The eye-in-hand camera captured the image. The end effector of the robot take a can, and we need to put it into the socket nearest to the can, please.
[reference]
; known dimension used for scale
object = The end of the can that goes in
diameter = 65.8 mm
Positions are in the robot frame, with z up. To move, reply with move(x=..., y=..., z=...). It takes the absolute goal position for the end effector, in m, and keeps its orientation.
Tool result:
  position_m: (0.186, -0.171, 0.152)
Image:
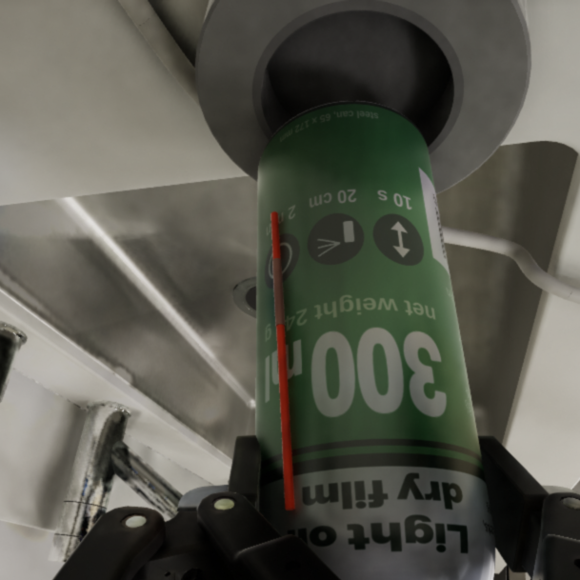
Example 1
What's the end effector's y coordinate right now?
-0.171
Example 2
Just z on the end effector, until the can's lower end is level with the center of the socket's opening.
move(x=0.186, y=-0.171, z=0.147)
